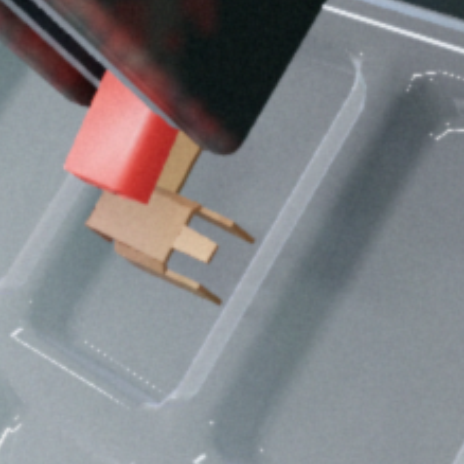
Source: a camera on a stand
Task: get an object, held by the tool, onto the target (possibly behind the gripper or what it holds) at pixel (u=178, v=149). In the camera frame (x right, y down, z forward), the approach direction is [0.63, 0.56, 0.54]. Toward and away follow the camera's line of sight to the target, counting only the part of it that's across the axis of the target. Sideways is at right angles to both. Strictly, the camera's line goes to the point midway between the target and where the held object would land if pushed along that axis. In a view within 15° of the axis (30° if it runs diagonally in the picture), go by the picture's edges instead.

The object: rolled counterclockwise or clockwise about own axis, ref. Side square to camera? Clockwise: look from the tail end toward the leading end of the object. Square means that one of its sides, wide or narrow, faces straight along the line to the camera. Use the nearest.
counterclockwise

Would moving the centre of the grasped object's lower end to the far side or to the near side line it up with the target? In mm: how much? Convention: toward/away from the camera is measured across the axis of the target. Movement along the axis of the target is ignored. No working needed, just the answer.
10.4 mm to the far side

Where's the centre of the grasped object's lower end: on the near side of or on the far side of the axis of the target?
near side

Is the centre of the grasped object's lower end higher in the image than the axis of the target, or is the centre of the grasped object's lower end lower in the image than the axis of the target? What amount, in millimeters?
0.6 mm lower

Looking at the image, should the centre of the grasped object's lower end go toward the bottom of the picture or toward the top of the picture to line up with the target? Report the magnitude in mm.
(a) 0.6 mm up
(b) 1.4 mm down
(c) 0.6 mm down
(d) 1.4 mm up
a

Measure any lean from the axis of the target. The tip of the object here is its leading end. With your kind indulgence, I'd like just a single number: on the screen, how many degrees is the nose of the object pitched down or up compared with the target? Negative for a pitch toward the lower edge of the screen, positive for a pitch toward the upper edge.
+7.1°

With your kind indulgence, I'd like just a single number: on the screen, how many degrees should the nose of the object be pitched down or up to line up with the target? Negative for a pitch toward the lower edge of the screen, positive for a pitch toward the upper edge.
-7.1°
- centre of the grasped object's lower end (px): [149, 135]
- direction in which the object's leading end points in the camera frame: [0.69, 0.45, 0.56]
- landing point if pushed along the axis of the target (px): [240, 209]
